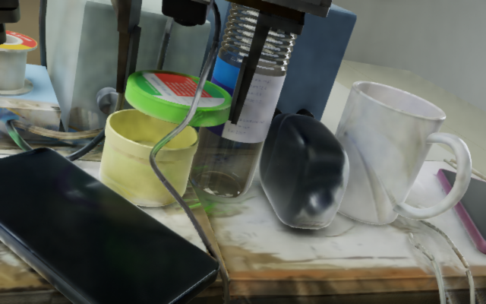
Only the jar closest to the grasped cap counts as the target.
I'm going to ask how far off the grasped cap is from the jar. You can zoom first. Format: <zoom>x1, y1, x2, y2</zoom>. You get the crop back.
<zoom>60, 0, 300, 240</zoom>
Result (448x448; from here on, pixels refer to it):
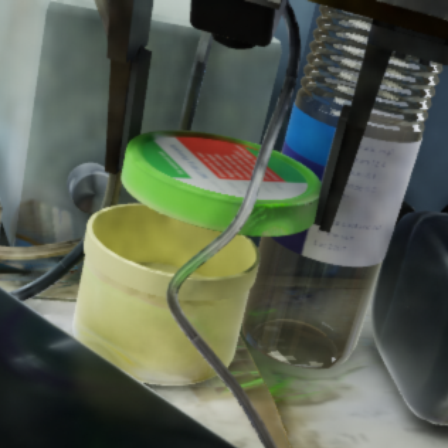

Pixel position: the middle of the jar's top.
(176, 238)

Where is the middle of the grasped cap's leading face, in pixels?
(220, 194)

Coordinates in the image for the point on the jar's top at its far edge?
(184, 208)

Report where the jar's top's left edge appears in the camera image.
(88, 219)

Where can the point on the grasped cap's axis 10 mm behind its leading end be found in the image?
(226, 169)

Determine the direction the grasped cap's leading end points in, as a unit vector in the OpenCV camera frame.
[-0.25, 0.88, 0.40]

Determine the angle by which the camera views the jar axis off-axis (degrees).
67°

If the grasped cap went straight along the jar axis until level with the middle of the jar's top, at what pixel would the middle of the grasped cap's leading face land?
(208, 251)

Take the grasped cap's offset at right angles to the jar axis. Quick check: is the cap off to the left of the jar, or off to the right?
It's off to the right.

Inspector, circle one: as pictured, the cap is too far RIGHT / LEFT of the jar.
Right

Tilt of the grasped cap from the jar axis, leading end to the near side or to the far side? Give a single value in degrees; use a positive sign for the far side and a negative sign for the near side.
0

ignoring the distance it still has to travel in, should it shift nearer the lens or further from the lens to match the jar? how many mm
further from the lens, 5.1 mm

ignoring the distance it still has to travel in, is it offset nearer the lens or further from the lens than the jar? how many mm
nearer the lens, 5.1 mm
